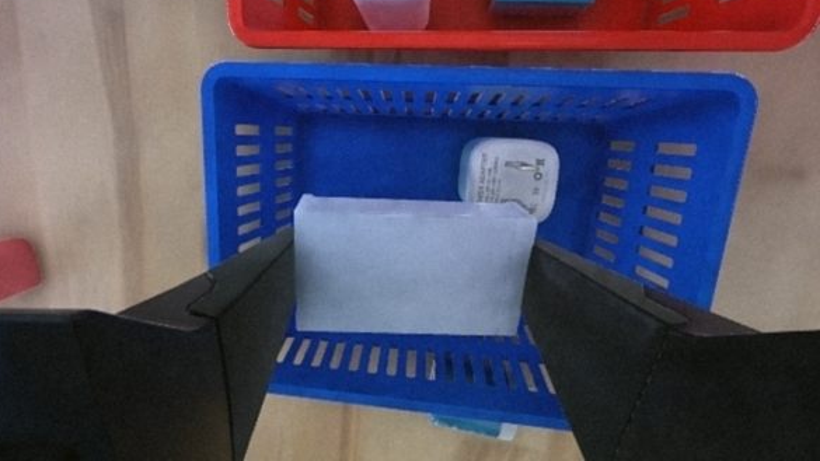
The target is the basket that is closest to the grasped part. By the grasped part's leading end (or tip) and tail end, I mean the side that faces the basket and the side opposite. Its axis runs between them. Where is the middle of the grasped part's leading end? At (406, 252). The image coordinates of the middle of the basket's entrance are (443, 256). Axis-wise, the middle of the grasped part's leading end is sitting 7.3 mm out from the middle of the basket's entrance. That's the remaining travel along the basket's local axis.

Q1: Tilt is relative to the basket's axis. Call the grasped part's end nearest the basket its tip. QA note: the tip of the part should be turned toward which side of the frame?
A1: Right
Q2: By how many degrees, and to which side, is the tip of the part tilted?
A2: 8° to the left
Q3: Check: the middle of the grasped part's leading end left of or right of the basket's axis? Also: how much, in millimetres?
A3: 10.8 mm left
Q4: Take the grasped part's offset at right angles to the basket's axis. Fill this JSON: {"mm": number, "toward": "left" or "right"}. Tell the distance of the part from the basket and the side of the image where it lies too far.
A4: {"mm": 10.8, "toward": "left"}
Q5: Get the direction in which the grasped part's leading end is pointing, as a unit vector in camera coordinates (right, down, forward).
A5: [-0.02, -0.32, 0.95]
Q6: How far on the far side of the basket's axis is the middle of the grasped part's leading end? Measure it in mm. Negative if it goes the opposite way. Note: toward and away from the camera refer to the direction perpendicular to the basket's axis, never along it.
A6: -3.8
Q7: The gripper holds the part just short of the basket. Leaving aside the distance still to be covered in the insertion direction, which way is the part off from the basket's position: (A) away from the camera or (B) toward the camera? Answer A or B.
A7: B
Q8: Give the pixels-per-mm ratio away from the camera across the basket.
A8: 3.2
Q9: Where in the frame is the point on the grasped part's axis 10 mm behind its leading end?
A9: (410, 269)
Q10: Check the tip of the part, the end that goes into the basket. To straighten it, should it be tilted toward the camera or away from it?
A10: Away from it
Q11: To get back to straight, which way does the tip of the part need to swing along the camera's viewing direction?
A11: Away from the camera
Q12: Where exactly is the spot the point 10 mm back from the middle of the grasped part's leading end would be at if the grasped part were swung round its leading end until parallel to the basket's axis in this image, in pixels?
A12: (404, 264)
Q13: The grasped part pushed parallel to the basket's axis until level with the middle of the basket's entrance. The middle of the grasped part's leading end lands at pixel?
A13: (406, 245)
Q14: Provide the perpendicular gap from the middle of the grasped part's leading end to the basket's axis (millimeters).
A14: 11.5
